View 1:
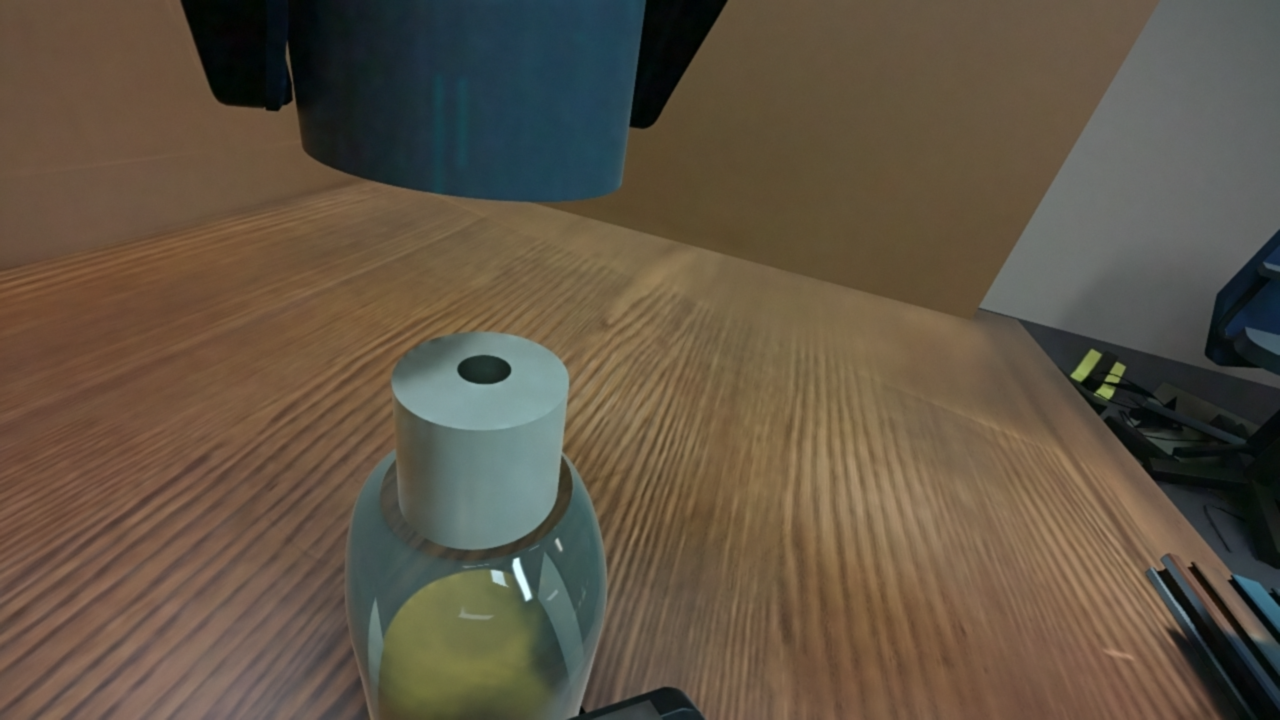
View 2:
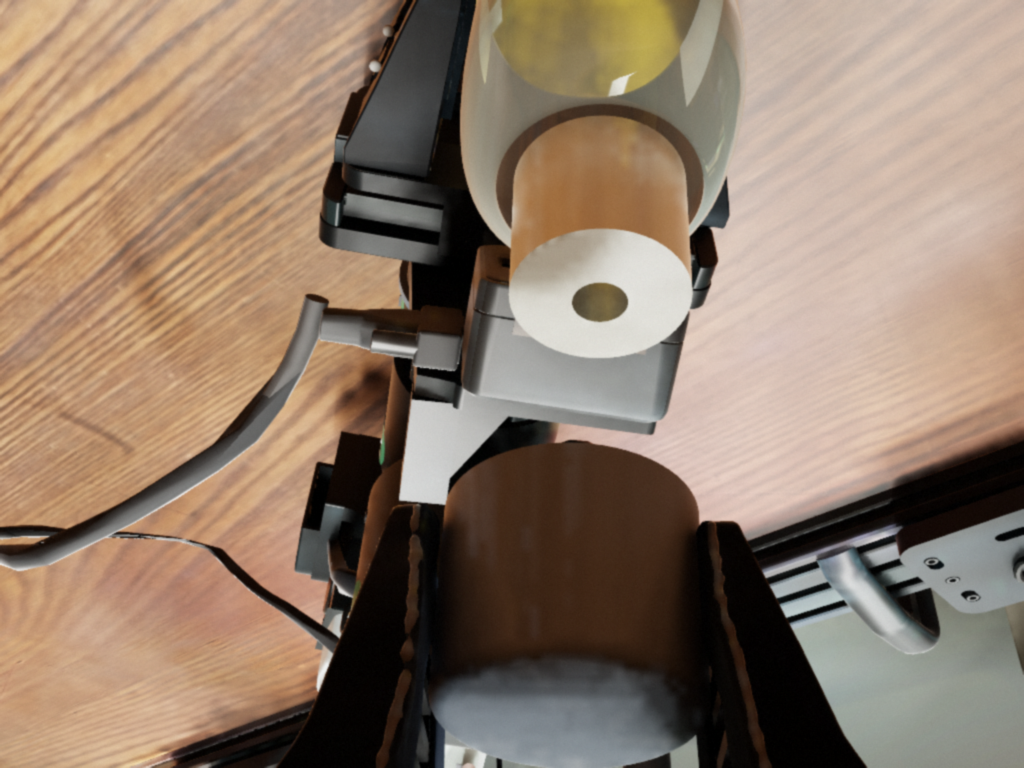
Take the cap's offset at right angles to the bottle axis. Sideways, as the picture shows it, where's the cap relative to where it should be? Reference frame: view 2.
Too far left
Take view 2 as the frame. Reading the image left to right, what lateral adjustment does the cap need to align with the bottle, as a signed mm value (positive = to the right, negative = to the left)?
+3.7 mm
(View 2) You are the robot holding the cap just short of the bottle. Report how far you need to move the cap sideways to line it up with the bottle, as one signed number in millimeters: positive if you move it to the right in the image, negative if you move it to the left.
+3.7 mm
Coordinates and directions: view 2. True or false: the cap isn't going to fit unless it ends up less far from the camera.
True
